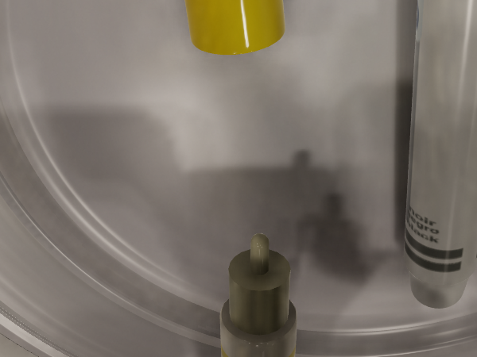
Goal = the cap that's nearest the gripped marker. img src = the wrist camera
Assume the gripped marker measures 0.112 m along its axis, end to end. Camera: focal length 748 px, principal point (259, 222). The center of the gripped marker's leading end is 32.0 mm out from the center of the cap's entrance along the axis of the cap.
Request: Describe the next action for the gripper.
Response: Tilt the gripped marker's rear end 5.9 degrees to the right, pivoting on its leading end. Shift the gripped marker 9.5 mm further from the camera. Then slide it straight in.
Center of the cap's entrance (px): (238, 33)
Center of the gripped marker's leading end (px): (259, 235)
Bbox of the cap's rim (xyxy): [193, 14, 283, 54]
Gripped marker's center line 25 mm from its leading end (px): (258, 334)
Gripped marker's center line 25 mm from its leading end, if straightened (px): (272, 336)
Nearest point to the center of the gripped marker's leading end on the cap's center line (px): (258, 201)
